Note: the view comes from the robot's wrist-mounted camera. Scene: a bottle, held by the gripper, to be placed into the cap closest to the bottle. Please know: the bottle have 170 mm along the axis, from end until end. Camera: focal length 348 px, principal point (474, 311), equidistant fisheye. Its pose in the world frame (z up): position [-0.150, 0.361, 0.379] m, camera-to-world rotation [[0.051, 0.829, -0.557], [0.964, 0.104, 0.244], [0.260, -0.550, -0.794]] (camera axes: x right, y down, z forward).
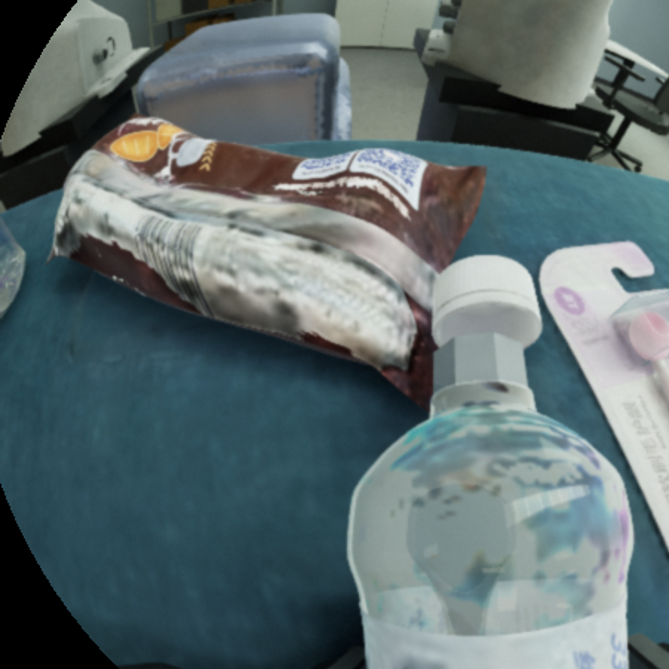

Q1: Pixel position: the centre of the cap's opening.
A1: (487, 334)

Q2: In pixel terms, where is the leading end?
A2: (479, 356)

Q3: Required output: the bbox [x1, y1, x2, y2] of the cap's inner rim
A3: [437, 304, 537, 358]

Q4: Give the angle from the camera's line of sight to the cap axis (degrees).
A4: 59

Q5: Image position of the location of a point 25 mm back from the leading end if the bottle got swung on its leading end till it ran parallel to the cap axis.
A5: (486, 447)

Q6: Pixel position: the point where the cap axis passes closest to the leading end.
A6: (489, 353)

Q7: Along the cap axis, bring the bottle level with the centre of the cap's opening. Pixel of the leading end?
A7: (478, 338)

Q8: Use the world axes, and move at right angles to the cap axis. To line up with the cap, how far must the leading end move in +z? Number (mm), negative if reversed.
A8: +2.3

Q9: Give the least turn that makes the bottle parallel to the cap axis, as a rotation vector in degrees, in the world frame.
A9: [0, 0, 1]

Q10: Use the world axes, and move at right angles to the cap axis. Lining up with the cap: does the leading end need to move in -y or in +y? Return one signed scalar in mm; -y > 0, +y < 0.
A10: -2.1

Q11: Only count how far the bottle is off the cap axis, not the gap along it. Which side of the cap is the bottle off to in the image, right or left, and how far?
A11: Left, 2.7 mm

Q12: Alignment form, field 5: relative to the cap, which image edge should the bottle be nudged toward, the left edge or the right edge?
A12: Right edge

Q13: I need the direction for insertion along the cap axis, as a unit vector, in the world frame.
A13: [-1.00, 0.00, -0.03]

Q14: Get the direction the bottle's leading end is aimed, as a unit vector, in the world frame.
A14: [-1.00, 0.01, -0.03]
